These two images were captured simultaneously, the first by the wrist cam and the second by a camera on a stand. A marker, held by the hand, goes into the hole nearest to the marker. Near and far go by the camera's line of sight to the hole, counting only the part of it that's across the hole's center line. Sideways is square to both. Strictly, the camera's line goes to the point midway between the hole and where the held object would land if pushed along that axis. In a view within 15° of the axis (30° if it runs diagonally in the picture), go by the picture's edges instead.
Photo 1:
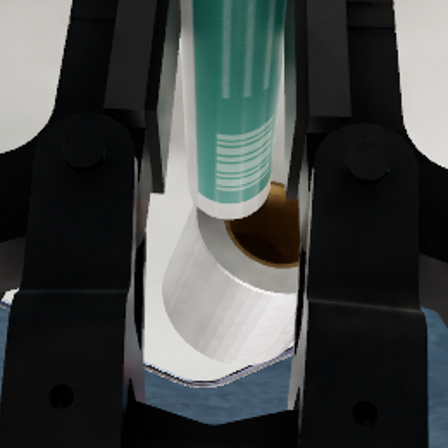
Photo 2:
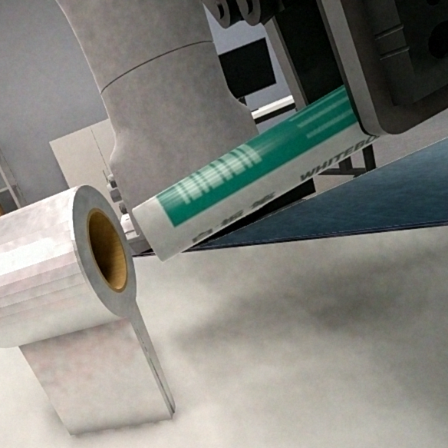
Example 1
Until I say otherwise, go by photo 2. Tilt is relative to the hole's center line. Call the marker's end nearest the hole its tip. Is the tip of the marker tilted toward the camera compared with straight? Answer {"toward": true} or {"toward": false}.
{"toward": true}
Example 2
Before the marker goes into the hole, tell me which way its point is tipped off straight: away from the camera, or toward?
Toward
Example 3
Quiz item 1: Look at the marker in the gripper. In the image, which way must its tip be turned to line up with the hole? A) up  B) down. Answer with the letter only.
A
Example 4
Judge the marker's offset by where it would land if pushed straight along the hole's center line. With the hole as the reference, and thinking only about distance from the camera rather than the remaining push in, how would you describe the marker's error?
Further from the camera than the target
